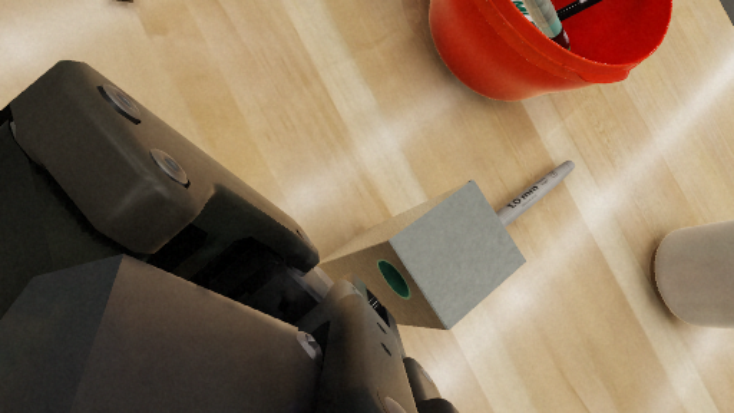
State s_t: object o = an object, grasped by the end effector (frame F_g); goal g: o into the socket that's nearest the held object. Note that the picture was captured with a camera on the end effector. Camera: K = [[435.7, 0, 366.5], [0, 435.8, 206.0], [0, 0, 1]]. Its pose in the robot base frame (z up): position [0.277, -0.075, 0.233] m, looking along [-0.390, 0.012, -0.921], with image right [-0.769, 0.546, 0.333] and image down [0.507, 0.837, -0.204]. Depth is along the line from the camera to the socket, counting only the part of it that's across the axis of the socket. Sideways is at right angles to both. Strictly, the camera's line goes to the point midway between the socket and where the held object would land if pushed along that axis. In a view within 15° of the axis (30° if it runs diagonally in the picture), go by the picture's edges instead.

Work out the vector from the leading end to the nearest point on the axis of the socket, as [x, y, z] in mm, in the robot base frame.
[0.0, -0.4, -0.1]

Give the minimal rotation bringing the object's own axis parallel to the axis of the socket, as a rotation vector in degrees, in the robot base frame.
[0, 0, -7]

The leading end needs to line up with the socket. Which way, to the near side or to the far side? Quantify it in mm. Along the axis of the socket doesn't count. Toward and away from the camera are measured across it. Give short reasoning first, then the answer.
Leading end at (370, 297), socket at (393, 278)
Gap along the axis ≈ 10.6 mm
Pushed straight in, it lands at (393, 279)
Its miss has a component of 0.0 px to the near side
Scale that way ≈ 1.01 px/mm
Offset = 0.0 / 1.01 = 0.0 mm
Answer: 0.0 mm
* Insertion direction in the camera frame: [0.77, -0.51, 0.39]
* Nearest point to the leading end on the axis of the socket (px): (369, 296)
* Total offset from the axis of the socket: 0.4 mm
